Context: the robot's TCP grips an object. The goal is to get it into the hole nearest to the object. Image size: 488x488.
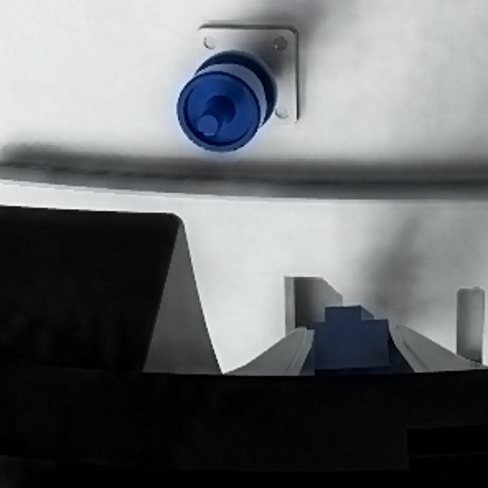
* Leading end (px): (351, 348)
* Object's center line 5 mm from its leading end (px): (351, 362)
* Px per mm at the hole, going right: 5.7
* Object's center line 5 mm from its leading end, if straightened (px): (348, 361)
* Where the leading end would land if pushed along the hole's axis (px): (355, 327)

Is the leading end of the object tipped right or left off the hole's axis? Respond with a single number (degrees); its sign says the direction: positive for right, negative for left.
-5.8

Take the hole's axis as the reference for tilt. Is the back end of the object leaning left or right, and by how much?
Right, 5.8°
